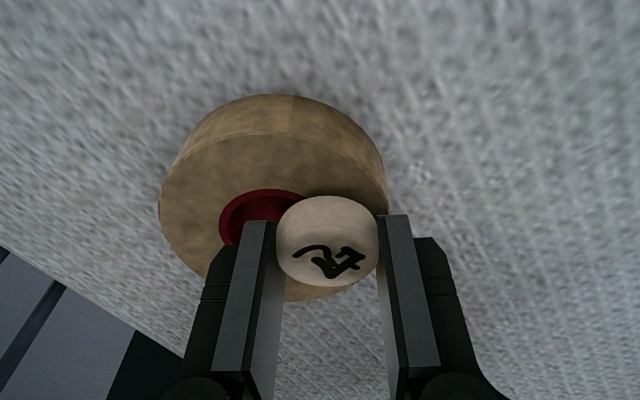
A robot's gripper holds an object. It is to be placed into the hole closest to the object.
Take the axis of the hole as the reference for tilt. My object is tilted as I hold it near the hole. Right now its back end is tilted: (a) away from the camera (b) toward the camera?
a
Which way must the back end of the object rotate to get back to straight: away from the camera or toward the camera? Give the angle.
Toward the camera, 8°
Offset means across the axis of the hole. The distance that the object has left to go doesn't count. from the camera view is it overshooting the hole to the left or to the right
to the right
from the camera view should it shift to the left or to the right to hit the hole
to the left
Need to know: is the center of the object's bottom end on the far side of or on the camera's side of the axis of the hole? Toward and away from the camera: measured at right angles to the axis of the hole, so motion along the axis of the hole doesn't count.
camera's side
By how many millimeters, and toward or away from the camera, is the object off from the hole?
9.1 mm toward the camera.
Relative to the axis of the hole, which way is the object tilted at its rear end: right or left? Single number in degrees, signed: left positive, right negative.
-2
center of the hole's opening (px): [275, 233]
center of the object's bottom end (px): [327, 225]
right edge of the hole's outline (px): [323, 237]
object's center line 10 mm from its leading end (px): [327, 258]
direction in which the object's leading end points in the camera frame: [0.02, -0.74, 0.67]
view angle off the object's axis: 51 degrees
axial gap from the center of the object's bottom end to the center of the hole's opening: 4.5 mm
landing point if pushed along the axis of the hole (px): [328, 213]
